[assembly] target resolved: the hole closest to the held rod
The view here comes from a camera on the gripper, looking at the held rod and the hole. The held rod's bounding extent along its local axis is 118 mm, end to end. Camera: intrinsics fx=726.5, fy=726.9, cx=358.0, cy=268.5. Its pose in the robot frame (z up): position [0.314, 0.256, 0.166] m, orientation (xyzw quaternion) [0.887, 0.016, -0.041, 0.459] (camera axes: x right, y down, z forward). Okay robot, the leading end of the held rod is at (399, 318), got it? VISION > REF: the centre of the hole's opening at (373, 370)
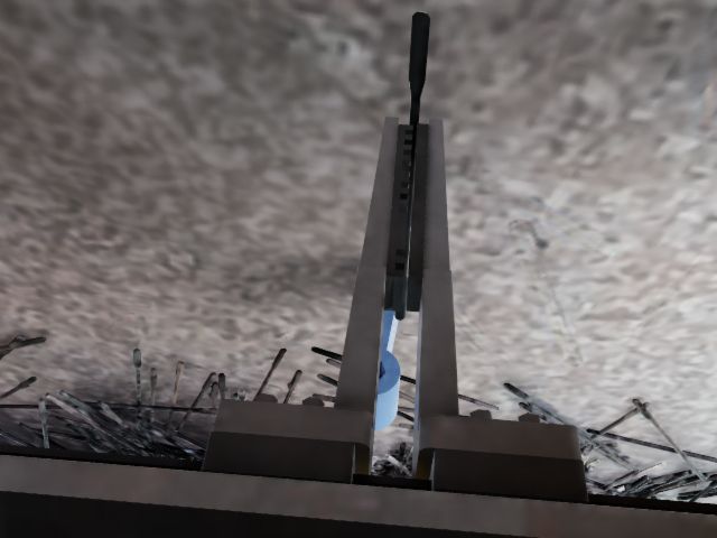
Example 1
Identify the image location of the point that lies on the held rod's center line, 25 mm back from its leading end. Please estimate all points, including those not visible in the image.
(403, 273)

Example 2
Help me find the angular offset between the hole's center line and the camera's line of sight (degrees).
27

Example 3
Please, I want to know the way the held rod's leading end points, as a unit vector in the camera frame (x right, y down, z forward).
[0.00, 0.65, 0.76]

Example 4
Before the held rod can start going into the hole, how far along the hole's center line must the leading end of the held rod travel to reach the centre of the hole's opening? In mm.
22.0 mm

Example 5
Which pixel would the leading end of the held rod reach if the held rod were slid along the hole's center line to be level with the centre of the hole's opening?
(397, 348)

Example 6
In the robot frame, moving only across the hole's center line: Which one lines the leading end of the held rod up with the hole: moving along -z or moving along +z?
+z

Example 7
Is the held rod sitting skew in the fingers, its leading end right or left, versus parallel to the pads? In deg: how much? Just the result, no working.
0°

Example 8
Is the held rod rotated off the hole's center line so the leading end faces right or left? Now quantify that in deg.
0°

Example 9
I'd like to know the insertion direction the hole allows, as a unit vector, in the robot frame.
[0.00, -1.00, 0.00]

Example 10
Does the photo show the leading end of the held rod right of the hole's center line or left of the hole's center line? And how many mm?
8.7 mm right

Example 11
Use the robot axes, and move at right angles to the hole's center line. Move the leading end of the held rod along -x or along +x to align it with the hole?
-x

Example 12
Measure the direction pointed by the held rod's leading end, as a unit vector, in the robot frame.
[0.00, -1.00, 0.09]

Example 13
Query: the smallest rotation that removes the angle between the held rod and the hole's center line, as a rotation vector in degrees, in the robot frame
[5, 0, 0]

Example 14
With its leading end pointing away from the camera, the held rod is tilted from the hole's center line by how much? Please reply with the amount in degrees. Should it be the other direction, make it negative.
-5

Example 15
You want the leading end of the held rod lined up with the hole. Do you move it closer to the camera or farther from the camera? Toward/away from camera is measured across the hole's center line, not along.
Closer

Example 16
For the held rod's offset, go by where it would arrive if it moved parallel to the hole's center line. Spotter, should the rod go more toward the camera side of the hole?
Yes
